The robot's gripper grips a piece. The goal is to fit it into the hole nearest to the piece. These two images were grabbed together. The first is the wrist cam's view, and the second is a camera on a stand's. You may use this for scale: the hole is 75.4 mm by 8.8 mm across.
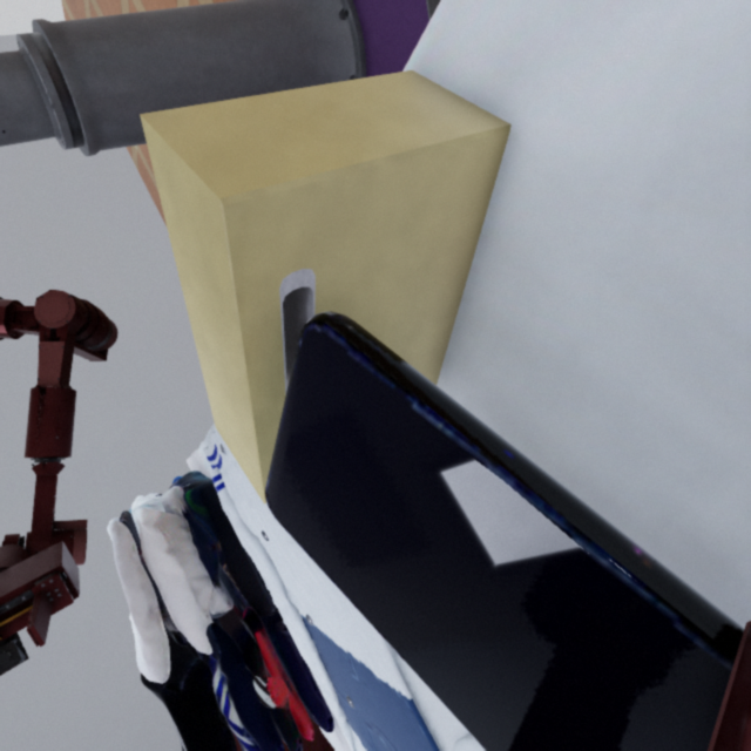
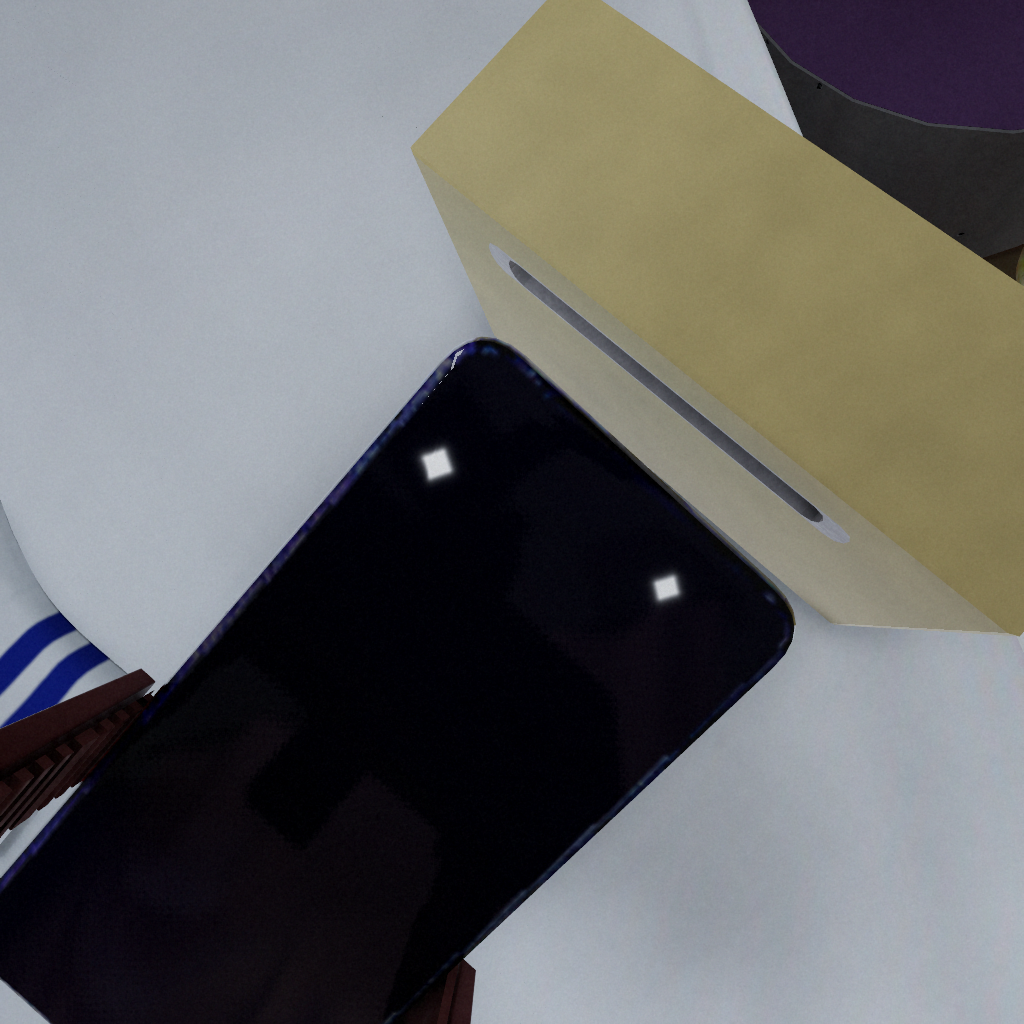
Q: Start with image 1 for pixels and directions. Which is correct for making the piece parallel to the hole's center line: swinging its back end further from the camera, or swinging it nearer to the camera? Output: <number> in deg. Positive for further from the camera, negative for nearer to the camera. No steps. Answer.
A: -5
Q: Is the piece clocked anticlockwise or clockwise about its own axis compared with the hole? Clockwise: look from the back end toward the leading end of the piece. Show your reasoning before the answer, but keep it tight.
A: Across its leading end, its midline runs from (276, 420) to (296, 409)
Matched to the hole, that would run from (276, 422) to (297, 408)
So it's rolled about 13° clockwise
=> Clockwise
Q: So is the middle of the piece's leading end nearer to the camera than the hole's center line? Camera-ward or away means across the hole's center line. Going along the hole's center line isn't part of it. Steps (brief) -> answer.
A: Image 1: leading end at (287, 414), hole at (300, 386)
Image 2: leading end at (650, 469), hole at (655, 386)
Let g be the gap along the axis, d the offset away from image 1's camera, and s the offset to the right in image 1
s ≈ -7.8 mm
In image 1 it looks 3.8 mm out along the axis: 0.83 g + 0.56 d + 0.02 s = 3.8
In image 2 it looks 8.7 mm across the axis (right is positive): -0.85 d + 0.52 s = 8.7
Solving: g = 14.9 mm, d = -15.0 mm
=> Yes
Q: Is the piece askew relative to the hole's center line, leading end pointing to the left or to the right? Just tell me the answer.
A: Left
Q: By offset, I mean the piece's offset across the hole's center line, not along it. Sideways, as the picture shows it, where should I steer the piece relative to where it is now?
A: Further right
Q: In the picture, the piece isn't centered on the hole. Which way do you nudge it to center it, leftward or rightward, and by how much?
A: Rightward, 7.8 mm
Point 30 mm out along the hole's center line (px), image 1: (357, 457)
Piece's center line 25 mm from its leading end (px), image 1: (353, 478)
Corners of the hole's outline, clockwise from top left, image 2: (506, 255), (828, 518), (813, 524), (513, 277)
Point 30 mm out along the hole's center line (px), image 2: (545, 504)
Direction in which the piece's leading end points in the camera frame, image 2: [0.67, -0.73, -0.16]
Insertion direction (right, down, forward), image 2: [0.68, -0.73, 0.00]
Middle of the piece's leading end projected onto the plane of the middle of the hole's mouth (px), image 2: (711, 403)
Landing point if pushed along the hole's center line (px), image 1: (259, 378)
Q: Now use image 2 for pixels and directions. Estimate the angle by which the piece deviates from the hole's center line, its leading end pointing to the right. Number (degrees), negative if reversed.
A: 1
